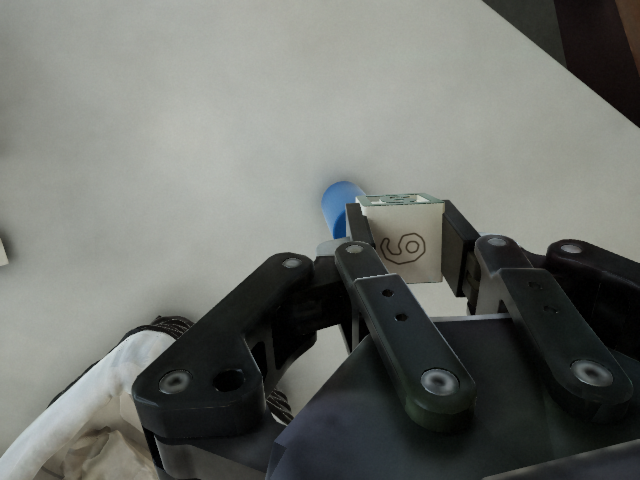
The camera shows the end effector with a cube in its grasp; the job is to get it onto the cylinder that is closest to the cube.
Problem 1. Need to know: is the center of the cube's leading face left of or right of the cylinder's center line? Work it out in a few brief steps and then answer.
Leading end at (389,228), cylinder at (360,231)
Gap along the axis ≈ 32.4 mm
Pushed straight on, it lands at (373,208)
Its miss has a component of 11.5 px right
Scale that way ≈ 1.93 px/mm
Offset = 11.5 / 1.93 = 6.0 mm
=> Right
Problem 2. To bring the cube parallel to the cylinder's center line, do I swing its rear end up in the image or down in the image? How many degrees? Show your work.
Leading end at (389,228)
30 mm back along its center line: (404,245)
If it were straight, that would be at (411,253)
The difference has a component of 8.7 px up in the image
At about 2.56 px/mm, that's 8.7 / 2.56 = 3.4 mm
Its rear end leans asin(3.4 / 30) = 7° that way, so its leading end points down in the image
=> Down, 7 degrees
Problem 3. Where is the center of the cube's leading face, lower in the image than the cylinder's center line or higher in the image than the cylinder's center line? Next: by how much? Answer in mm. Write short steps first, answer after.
Leading end at (389,228), cylinder at (360,231)
Gap along the axis ≈ 32.4 mm
Pushed straight on, it lands at (373,208)
Its miss has a component of 22.3 px up in the image
Scale that way ≈ 1.88 px/mm
Offset = 22.3 / 1.88 = 11.9 mm
=> Higher, 11.9 mm
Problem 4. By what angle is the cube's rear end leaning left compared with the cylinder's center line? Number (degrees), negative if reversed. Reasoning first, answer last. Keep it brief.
Leading end at (389,228)
30 mm back along its center line: (404,245)
If it were straight, that would be at (411,253)
The difference has a component of 7.3 px left
At about 2.67 px/mm, that's 7.3 / 2.67 = 2.7 mm
Its rear end leans asin(2.7 / 30) = 5° that way, so its leading end points right
=> 5
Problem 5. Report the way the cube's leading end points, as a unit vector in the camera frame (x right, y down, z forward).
[-0.01, -0.23, 0.97]
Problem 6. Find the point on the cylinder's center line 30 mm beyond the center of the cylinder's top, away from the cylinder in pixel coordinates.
(373,252)
